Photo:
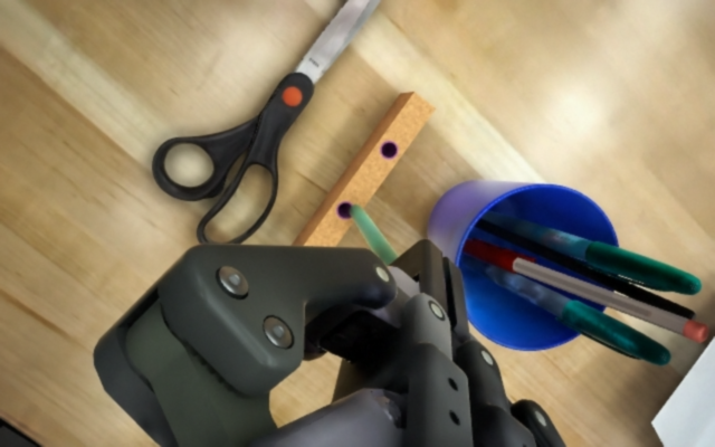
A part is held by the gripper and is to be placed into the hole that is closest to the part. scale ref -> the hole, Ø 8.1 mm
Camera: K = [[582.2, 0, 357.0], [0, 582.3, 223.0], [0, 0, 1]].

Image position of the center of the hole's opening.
[345, 210]
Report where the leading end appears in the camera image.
[355, 210]
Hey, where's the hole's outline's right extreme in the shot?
[352, 210]
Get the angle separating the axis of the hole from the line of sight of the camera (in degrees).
11 degrees
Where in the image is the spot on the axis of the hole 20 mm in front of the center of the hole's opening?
[349, 217]
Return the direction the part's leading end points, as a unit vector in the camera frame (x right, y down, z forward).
[-0.13, -0.20, 0.97]
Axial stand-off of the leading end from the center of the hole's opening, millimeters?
Hard to tell from nearly end-on: about 0 to 19 mm. A look from the side would settle it.
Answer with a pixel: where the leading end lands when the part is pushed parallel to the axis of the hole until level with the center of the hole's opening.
[355, 209]
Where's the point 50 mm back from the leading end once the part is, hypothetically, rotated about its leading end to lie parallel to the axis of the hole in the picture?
[368, 229]
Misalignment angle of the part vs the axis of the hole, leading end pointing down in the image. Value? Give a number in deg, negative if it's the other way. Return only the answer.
0
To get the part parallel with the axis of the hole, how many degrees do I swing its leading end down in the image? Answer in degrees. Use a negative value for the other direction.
0
